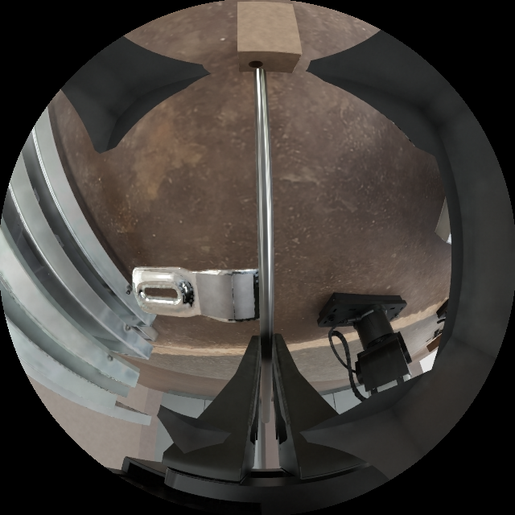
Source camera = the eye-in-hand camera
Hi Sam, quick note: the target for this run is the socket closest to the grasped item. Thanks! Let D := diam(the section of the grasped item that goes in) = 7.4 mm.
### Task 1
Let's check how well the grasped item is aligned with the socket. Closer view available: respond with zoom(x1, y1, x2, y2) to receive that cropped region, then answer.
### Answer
zoom(210, 20, 310, 120)
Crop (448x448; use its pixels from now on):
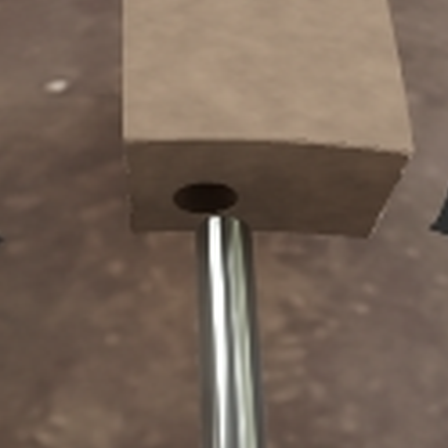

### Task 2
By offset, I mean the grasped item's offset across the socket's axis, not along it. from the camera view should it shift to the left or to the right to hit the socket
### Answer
to the left

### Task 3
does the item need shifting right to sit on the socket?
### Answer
no

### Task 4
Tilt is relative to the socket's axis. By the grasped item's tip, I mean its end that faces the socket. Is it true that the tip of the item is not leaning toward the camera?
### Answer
Yes

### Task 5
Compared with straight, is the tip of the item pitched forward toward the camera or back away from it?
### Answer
The tip is pitched back away from the camera.

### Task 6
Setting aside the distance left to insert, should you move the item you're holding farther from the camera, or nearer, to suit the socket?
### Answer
Farther

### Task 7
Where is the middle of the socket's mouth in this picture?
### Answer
(205, 198)

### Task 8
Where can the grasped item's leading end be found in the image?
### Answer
(222, 228)

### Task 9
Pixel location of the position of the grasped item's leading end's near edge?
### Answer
(222, 210)

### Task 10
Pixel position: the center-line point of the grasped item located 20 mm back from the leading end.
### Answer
(228, 324)

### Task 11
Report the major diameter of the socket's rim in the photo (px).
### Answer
66 px

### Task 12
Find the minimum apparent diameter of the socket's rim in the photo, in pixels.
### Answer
31 px

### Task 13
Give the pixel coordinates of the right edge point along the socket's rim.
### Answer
(238, 197)

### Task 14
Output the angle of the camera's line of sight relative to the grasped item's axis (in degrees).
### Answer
41°

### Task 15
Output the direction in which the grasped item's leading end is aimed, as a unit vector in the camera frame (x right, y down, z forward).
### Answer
[-0.03, -0.98, -0.19]

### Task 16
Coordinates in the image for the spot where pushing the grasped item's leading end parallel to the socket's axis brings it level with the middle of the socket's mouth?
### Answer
(220, 192)

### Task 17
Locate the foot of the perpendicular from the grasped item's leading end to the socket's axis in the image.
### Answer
(207, 234)

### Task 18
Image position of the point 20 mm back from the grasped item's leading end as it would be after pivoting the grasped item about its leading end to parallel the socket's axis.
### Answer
(228, 344)
